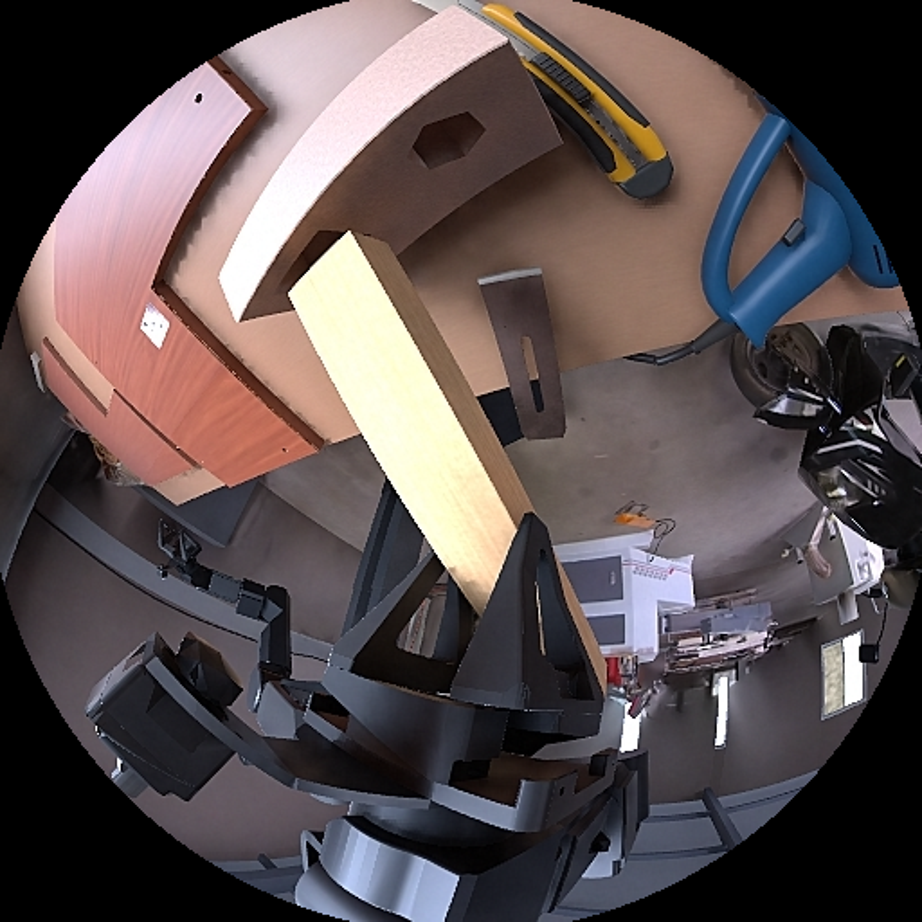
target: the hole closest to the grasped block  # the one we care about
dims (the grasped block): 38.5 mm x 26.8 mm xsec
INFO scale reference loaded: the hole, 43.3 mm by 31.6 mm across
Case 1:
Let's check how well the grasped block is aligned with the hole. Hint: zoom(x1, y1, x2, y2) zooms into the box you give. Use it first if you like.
zoom(120, 140, 570, 590)
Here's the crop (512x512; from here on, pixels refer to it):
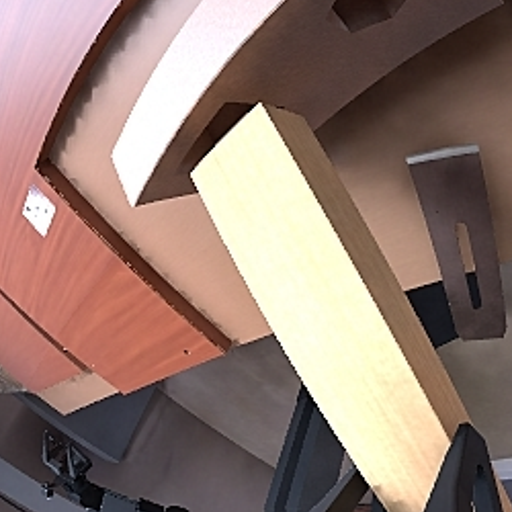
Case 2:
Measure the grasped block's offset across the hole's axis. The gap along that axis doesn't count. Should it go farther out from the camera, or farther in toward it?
Farther out from the camera, 11.7 mm.
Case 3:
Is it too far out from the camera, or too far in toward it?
Too far in toward the camera, 11.7 mm.
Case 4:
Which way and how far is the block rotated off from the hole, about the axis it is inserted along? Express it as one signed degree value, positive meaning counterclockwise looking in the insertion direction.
-9°
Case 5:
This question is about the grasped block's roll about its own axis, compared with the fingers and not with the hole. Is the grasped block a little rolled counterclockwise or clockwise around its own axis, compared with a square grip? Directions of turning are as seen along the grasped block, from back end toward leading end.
clockwise
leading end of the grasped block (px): x=245, y=142
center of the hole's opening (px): x=226, y=140
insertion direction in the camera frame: [-0.48, -0.85, -0.22]
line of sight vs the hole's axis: 60°
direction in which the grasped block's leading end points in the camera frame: [-0.48, -0.85, -0.20]
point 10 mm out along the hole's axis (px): x=235, y=158
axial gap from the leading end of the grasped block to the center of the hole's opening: 11.9 mm
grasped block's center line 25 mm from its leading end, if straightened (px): x=274, y=195
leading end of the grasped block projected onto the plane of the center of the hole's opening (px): x=233, y=119
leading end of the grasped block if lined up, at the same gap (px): x=237, y=161
